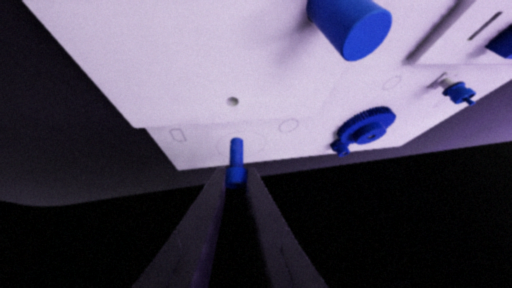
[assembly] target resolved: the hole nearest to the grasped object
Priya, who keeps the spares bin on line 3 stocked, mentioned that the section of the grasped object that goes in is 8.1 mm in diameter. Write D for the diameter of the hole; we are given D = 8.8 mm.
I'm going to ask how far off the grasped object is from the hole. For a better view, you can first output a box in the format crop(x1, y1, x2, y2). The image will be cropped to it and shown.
crop(170, 50, 320, 200)
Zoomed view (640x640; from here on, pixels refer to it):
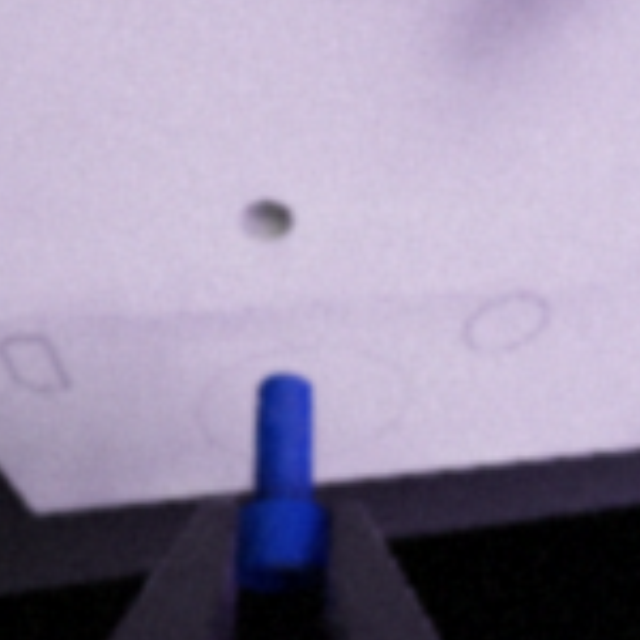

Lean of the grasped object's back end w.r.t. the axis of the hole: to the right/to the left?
Left

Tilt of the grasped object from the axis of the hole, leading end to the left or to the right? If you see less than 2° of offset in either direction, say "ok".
Right

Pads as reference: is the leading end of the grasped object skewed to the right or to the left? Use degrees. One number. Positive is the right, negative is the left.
-1

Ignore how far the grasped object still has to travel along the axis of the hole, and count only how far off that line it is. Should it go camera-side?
Yes.

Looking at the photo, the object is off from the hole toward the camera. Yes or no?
No
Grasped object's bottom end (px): [285, 389]
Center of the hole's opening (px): [266, 222]
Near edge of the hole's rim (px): [263, 201]
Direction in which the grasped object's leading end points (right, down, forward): [-0.05, -0.84, 0.55]
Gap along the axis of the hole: 32.8 mm
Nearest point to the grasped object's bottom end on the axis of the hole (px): [286, 380]
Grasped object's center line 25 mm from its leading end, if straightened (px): [305, 550]
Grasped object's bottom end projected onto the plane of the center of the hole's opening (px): [265, 232]
